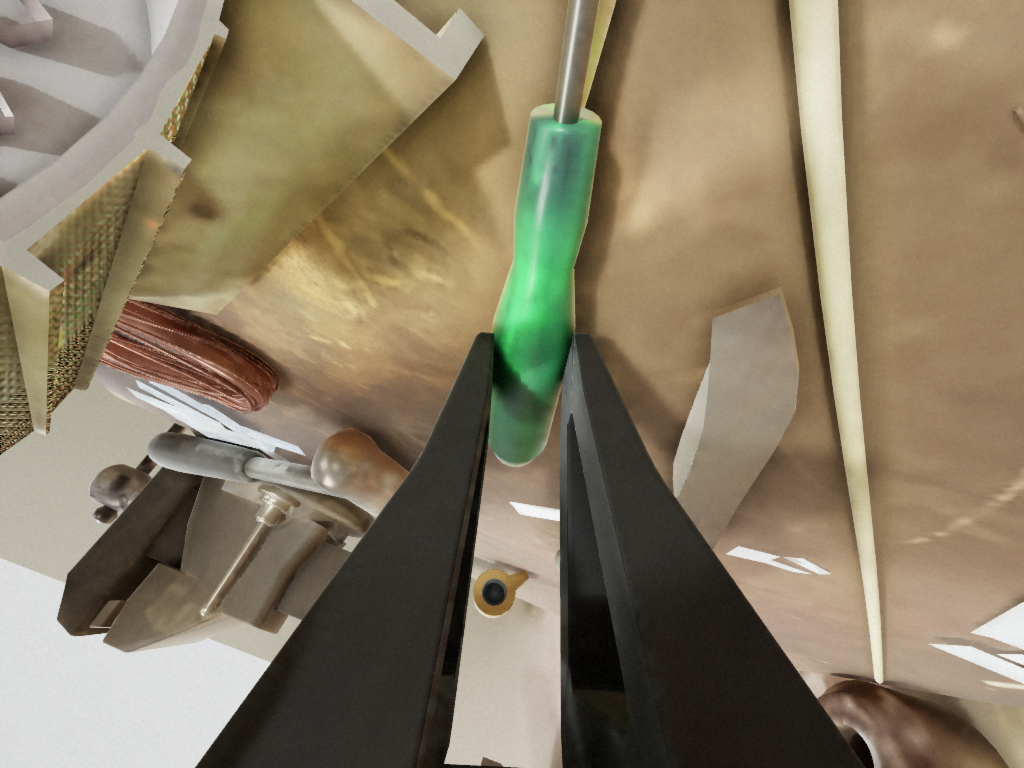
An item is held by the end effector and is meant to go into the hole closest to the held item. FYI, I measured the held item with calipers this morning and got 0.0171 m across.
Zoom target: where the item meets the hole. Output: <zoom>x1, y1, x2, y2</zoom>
<zoom>280, 260, 650, 630</zoom>
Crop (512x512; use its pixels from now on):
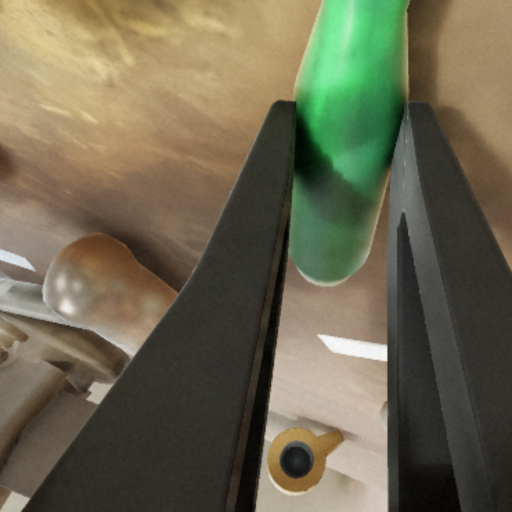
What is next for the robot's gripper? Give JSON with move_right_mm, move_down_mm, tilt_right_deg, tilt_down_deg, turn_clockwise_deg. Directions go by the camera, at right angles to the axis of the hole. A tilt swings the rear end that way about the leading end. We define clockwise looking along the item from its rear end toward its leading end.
{"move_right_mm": 2.7, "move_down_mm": 7.2, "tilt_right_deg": 0, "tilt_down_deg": 4, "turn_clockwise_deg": 0}
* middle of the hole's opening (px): [296, 459]
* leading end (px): [325, 261]
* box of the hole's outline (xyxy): [281, 442, 312, 476]
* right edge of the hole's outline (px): [312, 459]
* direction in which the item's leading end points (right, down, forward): [-0.07, 0.59, 0.80]
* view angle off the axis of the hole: 7°
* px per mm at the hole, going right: 1.8
